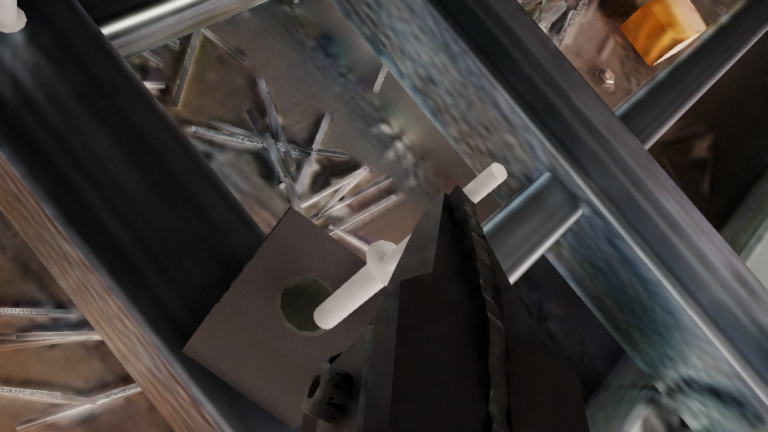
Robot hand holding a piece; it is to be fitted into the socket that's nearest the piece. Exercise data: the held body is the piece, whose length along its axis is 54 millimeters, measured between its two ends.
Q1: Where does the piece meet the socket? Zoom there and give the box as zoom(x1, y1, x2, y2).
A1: zoom(210, 210, 410, 410)
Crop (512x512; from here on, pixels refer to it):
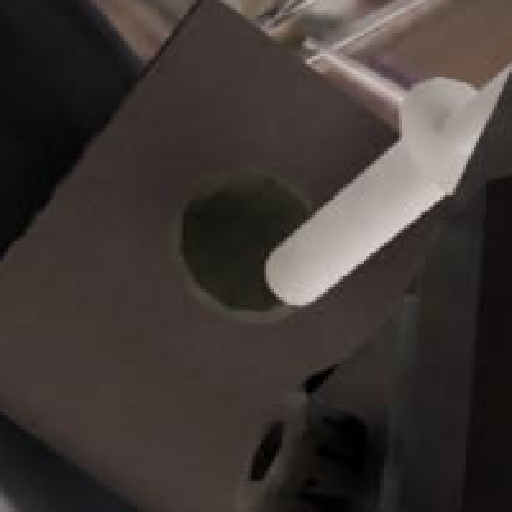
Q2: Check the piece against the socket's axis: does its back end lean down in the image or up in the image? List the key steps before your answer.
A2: Leading end at [293, 275]
20 mm back along its center line: [426, 163]
If it were straight, that would be at [397, 189]
The difference has a component of 32.1 px up in the image
At about 13.85 px/mm, that's 32.1 / 13.85 = 2.3 mm
Its back end leans asin(2.3 / 20) = 7° that way, so its leading end points down in the image
Final answer: up
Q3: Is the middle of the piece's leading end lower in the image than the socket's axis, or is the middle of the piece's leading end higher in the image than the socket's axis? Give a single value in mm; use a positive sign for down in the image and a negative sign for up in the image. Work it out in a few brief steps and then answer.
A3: Leading end at [293, 275], socket at [250, 241]
Gap along the axis ≈ 0.9 mm
Pushed straight in, it lands at [289, 279]
Its miss has a component of 31.9 px down in the image
Scale that way ≈ 12.54 px/mm
Offset = 31.9 / 12.54 = 2.5 mm
Final answer: 2.5
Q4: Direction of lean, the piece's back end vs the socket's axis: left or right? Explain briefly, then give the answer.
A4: Leading end at [293, 275]
20 mm back along its center line: [426, 163]
If it were straight, that would be at [397, 189]
The difference has a component of 30.1 px right
At about 13.76 px/mm, that's 30.1 / 13.76 = 2.2 mm
Its back end leans asin(2.2 / 20) = 6° that way, so its leading end points left
Final answer: right
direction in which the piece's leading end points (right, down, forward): [-0.51, 0.48, 0.71]
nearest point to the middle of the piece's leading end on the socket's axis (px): [253, 237]
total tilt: 9 degrees
